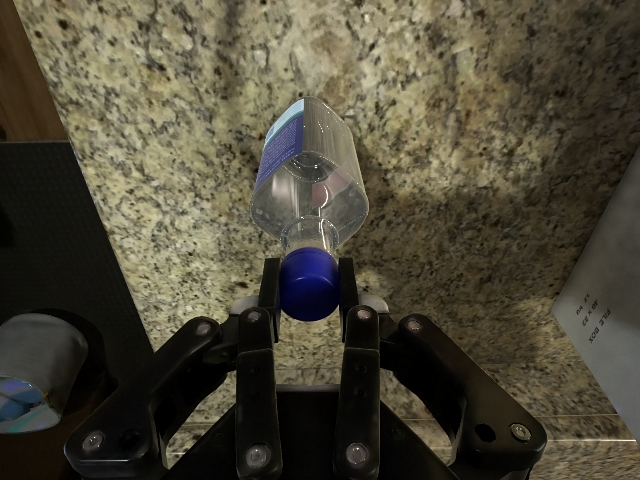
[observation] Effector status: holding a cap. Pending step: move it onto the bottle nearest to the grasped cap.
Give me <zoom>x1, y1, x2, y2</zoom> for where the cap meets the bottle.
<zoom>240, 210, 360, 330</zoom>
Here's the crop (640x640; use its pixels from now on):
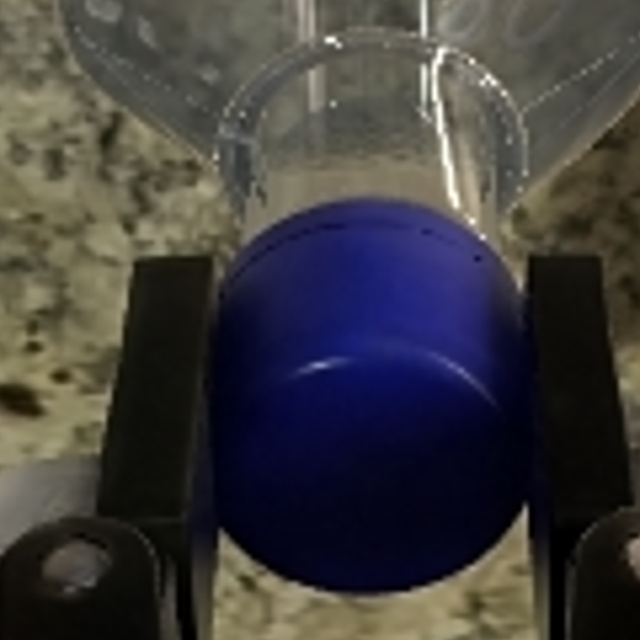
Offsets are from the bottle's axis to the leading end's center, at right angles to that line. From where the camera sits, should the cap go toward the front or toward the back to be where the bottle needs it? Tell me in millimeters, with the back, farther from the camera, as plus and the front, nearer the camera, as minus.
-1.9 mm
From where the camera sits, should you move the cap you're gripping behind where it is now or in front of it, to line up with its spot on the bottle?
In front
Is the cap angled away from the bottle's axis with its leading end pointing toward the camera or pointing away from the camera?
Away
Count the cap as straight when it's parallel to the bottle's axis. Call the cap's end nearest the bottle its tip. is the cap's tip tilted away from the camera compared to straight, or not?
yes
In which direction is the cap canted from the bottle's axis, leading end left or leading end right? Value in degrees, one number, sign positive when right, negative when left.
0
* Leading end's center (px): [367, 332]
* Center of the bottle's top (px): [372, 288]
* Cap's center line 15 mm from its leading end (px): [366, 431]
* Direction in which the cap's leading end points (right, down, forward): [-0.02, -0.52, 0.85]
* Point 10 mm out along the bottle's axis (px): [372, 357]
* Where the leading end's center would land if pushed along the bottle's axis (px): [367, 304]
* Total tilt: 5 deg
